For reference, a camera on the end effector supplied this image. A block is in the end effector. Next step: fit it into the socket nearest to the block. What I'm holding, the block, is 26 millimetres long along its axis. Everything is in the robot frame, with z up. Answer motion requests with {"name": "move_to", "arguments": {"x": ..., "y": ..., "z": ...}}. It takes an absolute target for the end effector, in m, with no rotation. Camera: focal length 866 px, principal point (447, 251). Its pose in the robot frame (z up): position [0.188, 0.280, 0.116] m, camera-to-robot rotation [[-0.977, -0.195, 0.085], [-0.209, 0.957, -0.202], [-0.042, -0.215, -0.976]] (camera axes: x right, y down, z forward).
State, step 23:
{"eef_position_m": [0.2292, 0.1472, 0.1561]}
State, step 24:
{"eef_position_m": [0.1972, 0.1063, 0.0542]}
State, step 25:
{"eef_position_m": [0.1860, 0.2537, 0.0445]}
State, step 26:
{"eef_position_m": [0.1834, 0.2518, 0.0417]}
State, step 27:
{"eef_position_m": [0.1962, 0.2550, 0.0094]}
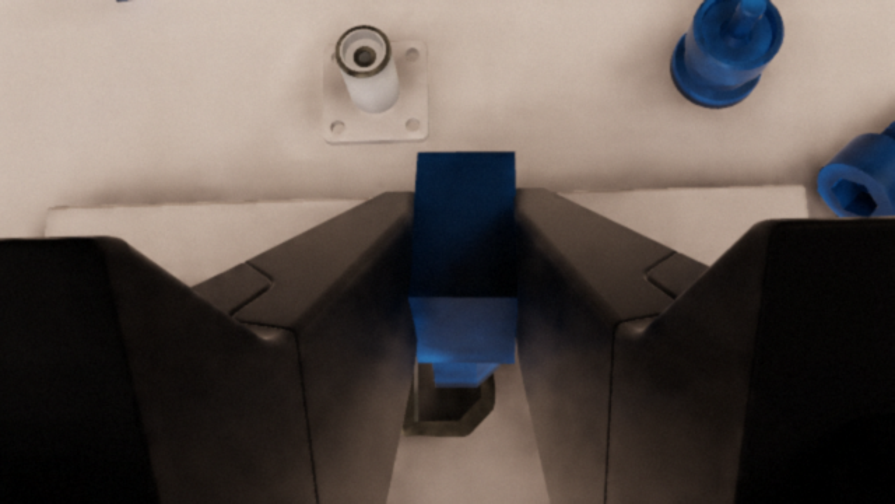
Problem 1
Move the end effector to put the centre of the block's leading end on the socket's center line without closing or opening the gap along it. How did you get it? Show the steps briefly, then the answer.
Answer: Now at [0.1962, 0.2550, 0.0094]
Move by [0.0028, 0.0037, 0.0000]
x: 0.1962 + 0.0028 = 0.1990
y: 0.2550 + 0.0037 = 0.2587
z: 0.0094 + 0.0000 = 0.0094
=> {"name": "move_to", "arguments": {"x": 0.1990, "y": 0.2587, "z": 0.0094}}
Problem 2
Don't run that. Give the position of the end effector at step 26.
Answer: [0.1834, 0.2518, 0.0417]
